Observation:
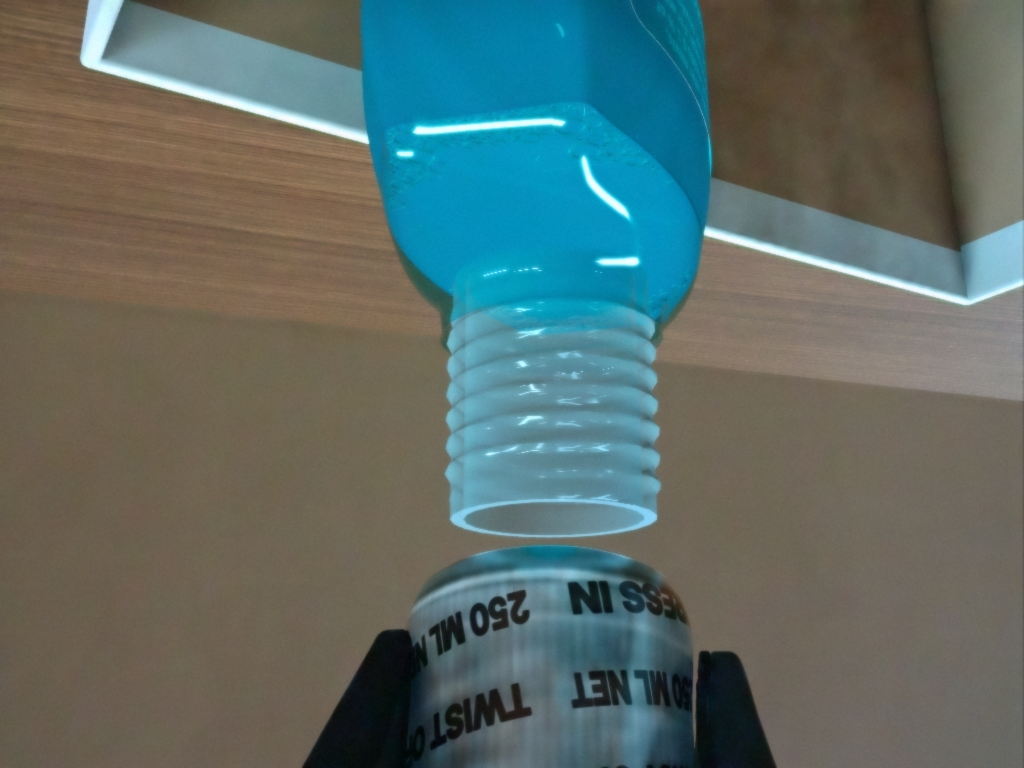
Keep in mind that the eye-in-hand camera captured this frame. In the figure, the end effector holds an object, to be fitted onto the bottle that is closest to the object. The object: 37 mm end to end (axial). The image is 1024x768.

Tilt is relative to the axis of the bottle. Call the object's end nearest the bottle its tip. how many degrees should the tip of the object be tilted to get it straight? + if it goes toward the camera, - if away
+16°
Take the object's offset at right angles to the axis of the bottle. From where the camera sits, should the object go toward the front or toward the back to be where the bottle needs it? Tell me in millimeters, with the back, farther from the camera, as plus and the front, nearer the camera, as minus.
-7 mm
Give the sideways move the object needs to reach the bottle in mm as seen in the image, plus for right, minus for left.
+1 mm
